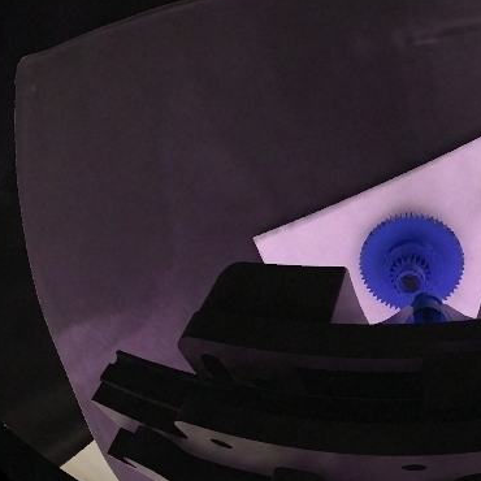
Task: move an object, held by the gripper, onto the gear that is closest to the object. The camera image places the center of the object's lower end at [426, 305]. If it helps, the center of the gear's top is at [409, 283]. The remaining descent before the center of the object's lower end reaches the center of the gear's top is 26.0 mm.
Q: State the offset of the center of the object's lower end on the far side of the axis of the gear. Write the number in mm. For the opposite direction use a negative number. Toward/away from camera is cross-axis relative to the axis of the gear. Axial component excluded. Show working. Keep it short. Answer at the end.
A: Leading end at [426, 305], gear at [409, 283]
Gap along the axis ≈ 26.0 mm
Pushed straight on, it lands at [425, 286]
Its miss has a component of 2.7 px away from the camera
Scale that way ≈ 1.78 px/mm
Offset = 2.7 / 1.78 = 1.5 mm
Final answer: 1.5

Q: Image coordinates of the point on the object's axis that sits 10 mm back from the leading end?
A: [427, 315]

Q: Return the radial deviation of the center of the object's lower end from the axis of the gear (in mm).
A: 8.3
